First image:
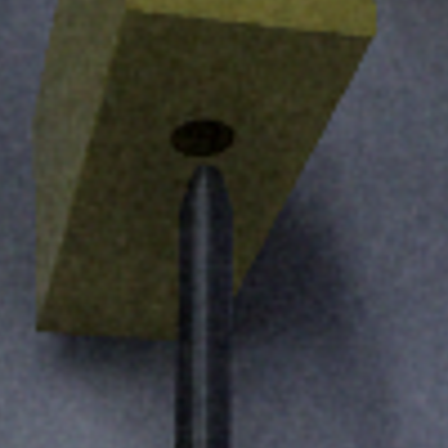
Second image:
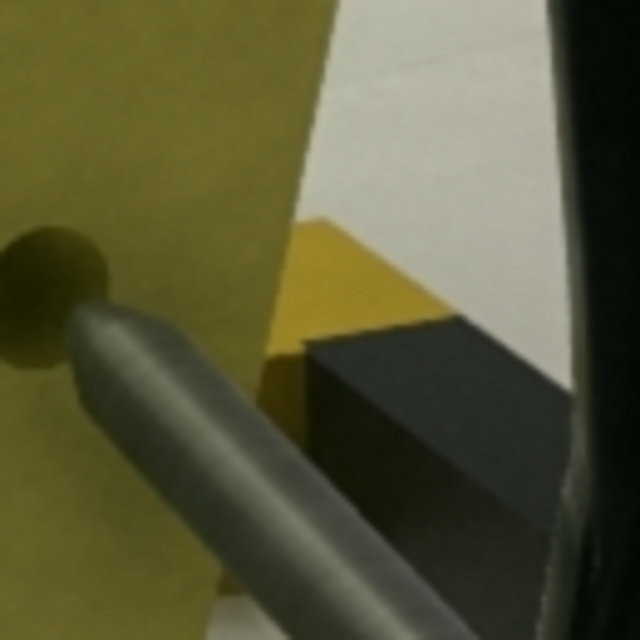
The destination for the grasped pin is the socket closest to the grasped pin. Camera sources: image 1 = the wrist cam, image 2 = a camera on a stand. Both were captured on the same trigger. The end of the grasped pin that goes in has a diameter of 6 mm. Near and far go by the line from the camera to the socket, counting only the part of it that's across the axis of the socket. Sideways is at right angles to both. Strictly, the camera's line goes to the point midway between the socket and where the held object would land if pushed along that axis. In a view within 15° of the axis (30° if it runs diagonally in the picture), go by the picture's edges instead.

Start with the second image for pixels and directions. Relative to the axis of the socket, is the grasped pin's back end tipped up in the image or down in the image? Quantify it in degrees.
11° down
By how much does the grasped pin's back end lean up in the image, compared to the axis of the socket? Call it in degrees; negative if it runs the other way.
-11
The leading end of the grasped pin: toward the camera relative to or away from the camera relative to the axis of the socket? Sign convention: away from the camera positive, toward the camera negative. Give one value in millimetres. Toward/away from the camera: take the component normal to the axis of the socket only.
0.3
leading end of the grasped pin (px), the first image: (206, 168)
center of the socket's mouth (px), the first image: (202, 138)
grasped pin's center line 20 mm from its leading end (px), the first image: (204, 343)
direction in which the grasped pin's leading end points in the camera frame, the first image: [0.01, -0.99, 0.16]
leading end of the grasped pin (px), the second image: (89, 324)
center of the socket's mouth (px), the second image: (44, 298)
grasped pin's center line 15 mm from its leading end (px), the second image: (234, 480)
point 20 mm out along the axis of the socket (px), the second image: (265, 429)
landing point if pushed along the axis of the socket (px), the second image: (49, 300)
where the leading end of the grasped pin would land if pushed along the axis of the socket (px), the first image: (204, 138)
